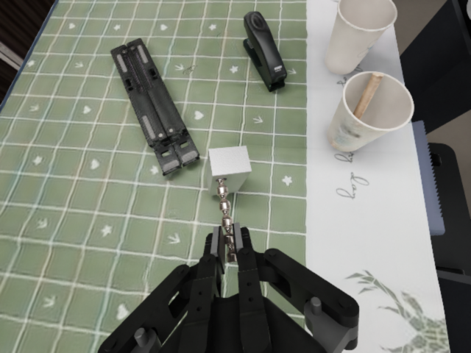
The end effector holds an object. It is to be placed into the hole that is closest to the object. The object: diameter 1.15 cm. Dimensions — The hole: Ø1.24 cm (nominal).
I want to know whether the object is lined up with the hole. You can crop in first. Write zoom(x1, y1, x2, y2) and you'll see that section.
zoom(170, 140, 270, 240)
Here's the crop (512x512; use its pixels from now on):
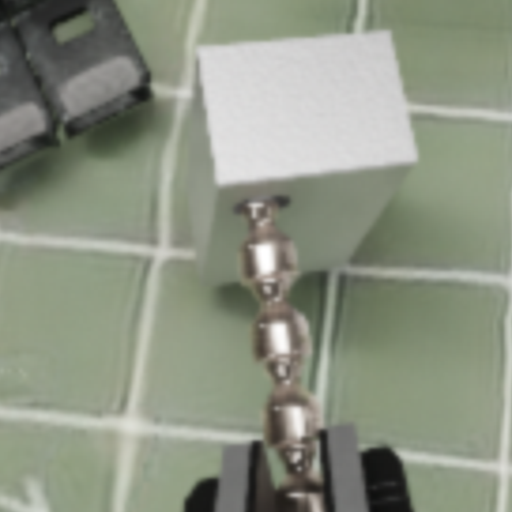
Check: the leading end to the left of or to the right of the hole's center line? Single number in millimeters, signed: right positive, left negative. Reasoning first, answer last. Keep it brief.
Leading end at [258, 206], hole at [261, 205]
Gap along the axis ≈ 1.4 mm
Pushed straight in, it lands at [257, 199]
Its miss has a component of 3.2 px left
Scale that way ≈ 4.88 px/mm
Offset = 3.2 / 4.88 = 0.7 mm
Final answer: -0.7
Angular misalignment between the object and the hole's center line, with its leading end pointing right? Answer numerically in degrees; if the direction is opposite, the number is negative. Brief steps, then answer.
Leading end at [258, 206]
50 mm back along its center line: [298, 457]
If it were straight, that would be at [300, 457]
The difference has a component of 2.2 px left
At about 5.35 px/mm, that's 2.2 / 5.35 = 0.4 mm
Its rear end leans asin(0.4 / 50) = 0° that way
Final answer: 0
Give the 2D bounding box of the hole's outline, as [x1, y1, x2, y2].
[232, 195, 291, 215]
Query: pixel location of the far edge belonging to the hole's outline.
[263, 213]
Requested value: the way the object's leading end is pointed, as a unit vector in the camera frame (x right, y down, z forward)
[-0.17, -0.94, 0.30]
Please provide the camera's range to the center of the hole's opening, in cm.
20.5 cm
